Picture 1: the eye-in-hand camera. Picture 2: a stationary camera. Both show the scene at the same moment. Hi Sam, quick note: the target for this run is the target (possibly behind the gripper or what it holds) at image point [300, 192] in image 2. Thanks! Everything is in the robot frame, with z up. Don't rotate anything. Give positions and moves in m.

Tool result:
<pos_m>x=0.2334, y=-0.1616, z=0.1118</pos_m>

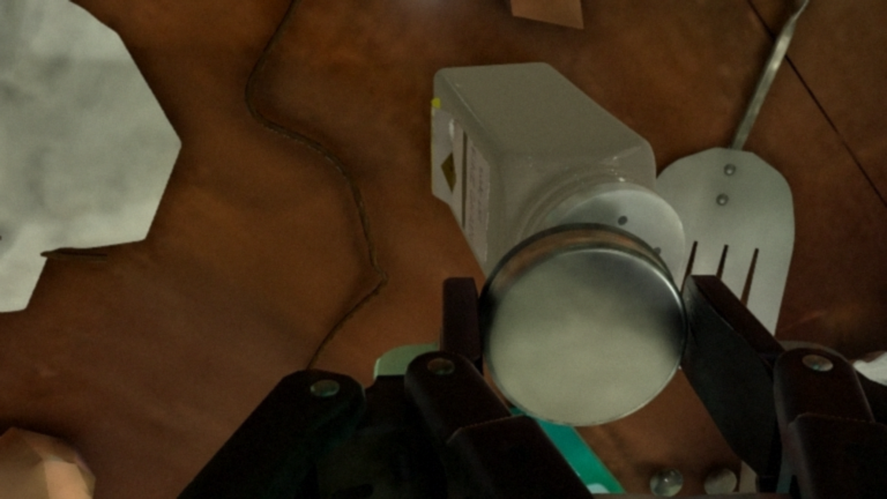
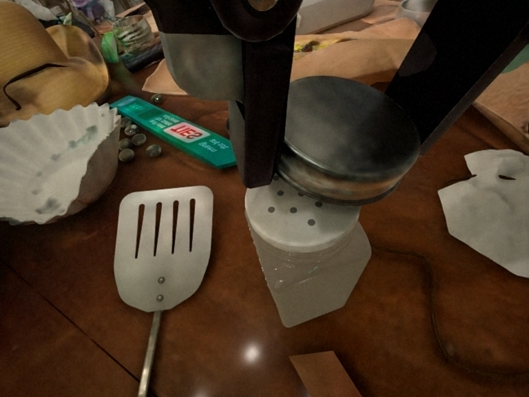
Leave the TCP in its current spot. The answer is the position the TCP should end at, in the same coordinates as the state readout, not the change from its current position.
x=0.2334, y=-0.1616, z=0.1118
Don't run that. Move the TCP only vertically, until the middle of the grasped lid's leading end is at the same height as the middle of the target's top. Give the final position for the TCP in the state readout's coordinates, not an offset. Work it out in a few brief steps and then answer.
Now at x=0.2334, y=-0.1616, z=0.1118
Move by x=0.0000, y=0.0000, z=-0.0113
x: 0.2334 + 0.0000 = 0.2334
y: -0.1616 + 0.0000 = -0.1616
z: 0.1118 - 0.0113 = 0.1005
Answer: x=0.2334, y=-0.1616, z=0.1005
